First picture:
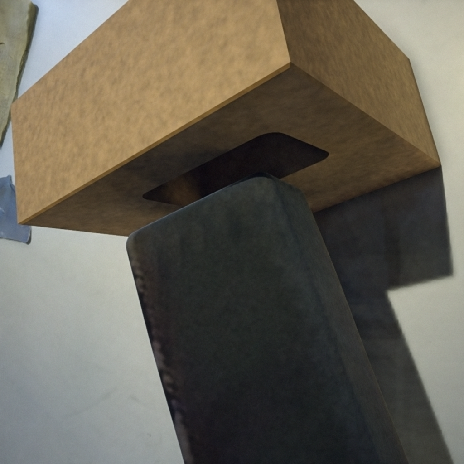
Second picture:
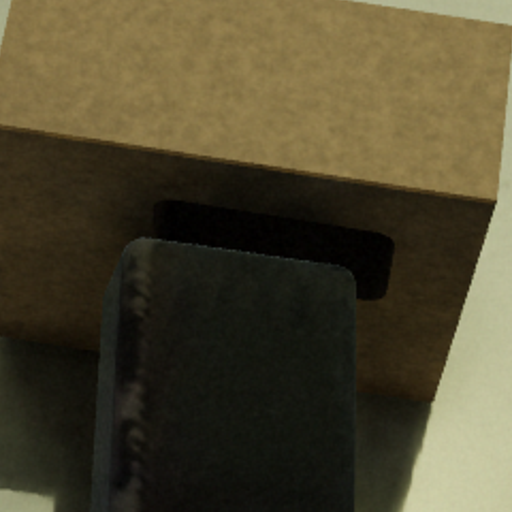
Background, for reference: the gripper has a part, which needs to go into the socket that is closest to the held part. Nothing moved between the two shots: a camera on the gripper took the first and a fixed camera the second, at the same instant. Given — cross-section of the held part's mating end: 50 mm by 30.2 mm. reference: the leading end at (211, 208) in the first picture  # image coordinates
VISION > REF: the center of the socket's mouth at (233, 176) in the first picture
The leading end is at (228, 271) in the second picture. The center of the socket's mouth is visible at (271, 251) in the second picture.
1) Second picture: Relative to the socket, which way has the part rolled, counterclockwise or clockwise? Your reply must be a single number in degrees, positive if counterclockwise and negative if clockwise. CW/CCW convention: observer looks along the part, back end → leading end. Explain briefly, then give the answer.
Across its leading end, its midline runs from (118, 257) to (336, 284)
Matched to the socket, that would run from (116, 266) to (340, 276)
So it's rolled about 11° clockwise
Answer: -11
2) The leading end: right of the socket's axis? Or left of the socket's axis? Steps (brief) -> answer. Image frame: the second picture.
Leading end at (228, 271), socket at (271, 251)
Gap along the axis ≈ 7.6 mm
Pushed straight in, it lands at (233, 239)
Its miss has a component of 39.6 px left
Scale that way ≈ 4.78 px/mm
Offset = 39.6 / 4.78 = 8.3 mm
Answer: left
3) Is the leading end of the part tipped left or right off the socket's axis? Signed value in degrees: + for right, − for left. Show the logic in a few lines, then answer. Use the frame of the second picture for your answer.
Leading end at (228, 271)
30 mm back along its center line: (224, 408)
If it were straight, that would be at (207, 402)
The difference has a component of 17.5 px right
At about 4.97 px/mm, that's 17.5 / 4.97 = 3.5 mm
Its back end leans asin(3.5 / 30) = 7° that way, so its leading end points left
Answer: -7
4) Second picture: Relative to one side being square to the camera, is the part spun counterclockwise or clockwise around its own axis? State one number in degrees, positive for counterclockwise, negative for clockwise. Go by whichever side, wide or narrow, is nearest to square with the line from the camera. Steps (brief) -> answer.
Across its leading end, its midline runs from (118, 257) to (336, 284)
Square to the camera, that would run from (116, 267) to (340, 275)
So it's rolled about 13° clockwise
Answer: -13
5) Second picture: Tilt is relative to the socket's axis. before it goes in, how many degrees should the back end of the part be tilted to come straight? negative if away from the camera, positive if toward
+4°
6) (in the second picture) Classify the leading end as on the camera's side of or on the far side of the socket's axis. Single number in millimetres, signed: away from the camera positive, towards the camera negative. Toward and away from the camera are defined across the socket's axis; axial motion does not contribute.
-2.5
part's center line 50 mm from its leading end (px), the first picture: (265, 376)
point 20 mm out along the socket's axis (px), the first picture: (245, 241)
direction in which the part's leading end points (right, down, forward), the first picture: [-0.30, -0.92, 0.27]
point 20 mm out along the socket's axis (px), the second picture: (258, 336)
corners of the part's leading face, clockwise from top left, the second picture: (132, 231), (355, 259), (318, 308), (105, 282)
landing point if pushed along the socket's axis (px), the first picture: (207, 185)
